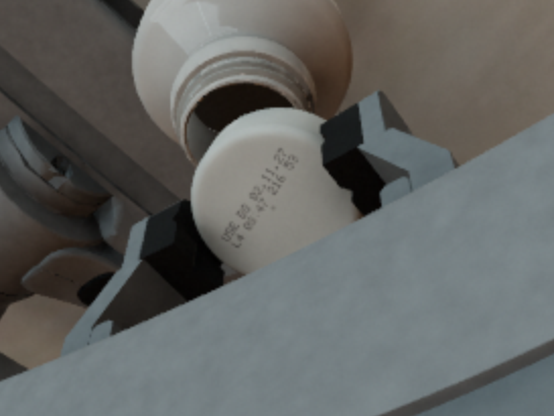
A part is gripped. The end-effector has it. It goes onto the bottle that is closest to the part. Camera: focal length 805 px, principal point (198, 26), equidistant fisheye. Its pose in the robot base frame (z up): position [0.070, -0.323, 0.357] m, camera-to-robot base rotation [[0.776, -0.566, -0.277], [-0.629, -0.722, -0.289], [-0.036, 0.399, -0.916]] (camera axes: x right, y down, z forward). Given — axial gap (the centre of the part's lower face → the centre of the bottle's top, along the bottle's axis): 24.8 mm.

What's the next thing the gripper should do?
Tilt the part's tail end 12 degrees right and 12 degrees to the far side, pivoting on its leading end. Move the part 8.8 mm left. Then push it straight on.
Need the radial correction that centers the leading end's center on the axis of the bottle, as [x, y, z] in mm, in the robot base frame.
[-7.6, 4.5, 0.0]
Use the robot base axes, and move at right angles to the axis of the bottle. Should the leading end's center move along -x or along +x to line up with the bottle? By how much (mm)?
-x, 7.6 mm
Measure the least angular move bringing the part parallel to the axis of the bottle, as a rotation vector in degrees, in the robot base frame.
[17, 3, 0]
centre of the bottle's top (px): (244, 135)
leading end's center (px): (284, 186)
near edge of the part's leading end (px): (283, 107)
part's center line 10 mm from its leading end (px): (276, 204)
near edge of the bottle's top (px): (240, 78)
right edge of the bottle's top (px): (309, 131)
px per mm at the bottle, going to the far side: 3.3
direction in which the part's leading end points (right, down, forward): [0.26, -0.20, 0.94]
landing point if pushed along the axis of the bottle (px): (278, 131)
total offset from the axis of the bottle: 8.8 mm
